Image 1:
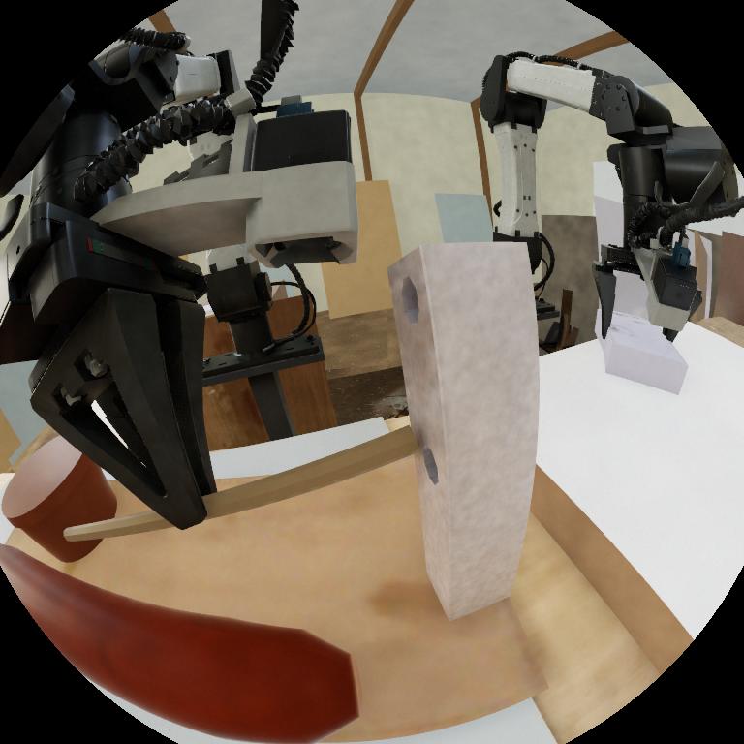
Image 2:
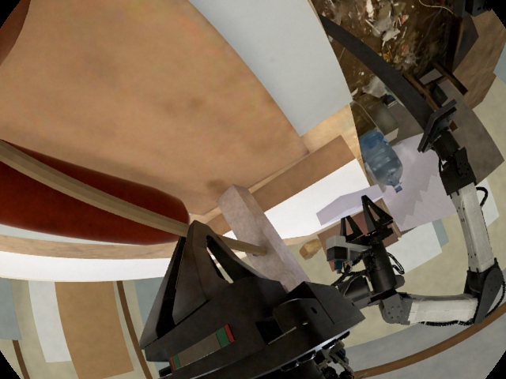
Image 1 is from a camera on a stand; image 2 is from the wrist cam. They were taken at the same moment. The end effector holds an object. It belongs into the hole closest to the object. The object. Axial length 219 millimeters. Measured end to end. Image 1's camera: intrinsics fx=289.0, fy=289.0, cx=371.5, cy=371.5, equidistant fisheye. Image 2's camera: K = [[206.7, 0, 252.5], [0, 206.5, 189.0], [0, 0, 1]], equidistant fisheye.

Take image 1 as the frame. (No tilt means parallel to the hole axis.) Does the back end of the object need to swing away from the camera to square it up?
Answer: No
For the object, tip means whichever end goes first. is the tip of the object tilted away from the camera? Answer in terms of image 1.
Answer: no
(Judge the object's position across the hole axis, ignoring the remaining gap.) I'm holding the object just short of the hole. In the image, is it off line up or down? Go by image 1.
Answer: up
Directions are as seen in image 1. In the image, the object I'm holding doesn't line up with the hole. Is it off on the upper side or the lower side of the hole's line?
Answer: upper
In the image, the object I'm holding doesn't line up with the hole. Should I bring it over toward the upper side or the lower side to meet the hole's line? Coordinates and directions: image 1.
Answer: lower
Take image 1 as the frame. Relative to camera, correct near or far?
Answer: Near
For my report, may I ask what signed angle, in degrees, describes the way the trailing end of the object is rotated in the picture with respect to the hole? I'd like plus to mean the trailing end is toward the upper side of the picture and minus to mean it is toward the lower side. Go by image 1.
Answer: -8°
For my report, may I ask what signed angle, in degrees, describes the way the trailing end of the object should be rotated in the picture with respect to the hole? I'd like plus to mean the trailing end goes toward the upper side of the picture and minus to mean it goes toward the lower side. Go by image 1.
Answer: +8°
